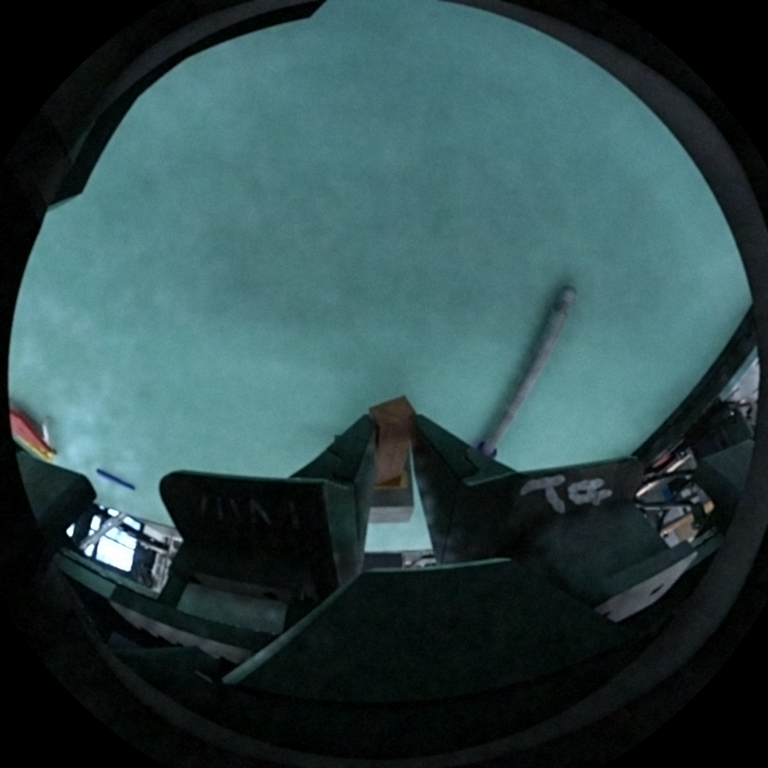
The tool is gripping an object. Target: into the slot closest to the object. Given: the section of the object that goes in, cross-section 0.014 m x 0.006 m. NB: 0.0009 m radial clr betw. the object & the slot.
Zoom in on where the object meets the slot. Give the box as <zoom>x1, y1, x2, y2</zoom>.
<zoom>330, 420, 430, 520</zoom>
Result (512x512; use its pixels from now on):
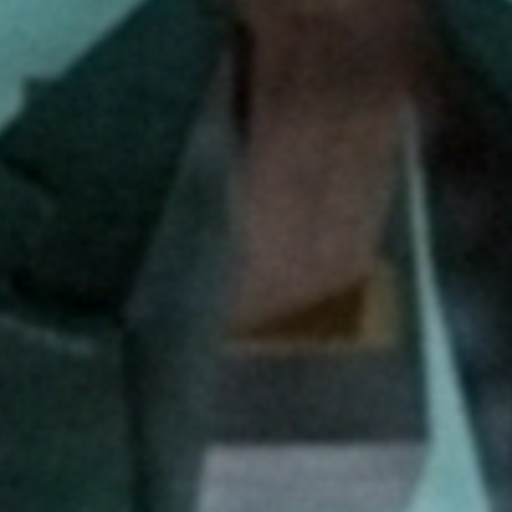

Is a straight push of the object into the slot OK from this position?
No. Turn the object 24° clockwise, as seen from its rear end. Then push it straight in.

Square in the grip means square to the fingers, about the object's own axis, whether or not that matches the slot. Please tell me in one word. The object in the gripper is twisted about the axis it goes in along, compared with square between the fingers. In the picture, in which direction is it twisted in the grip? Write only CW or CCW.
CCW

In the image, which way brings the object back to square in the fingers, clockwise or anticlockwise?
clockwise

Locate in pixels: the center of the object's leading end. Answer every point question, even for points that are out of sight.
(296, 290)

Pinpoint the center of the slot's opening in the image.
(294, 305)

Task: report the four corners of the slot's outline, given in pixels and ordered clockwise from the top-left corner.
(212, 269), (374, 267), (378, 340), (212, 342)

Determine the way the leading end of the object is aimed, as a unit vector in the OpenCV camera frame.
[-0.02, 0.67, 0.74]

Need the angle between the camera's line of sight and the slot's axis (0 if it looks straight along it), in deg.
24

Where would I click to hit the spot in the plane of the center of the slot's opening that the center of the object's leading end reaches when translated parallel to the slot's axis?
(294, 309)

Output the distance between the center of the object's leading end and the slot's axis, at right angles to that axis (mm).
0.4
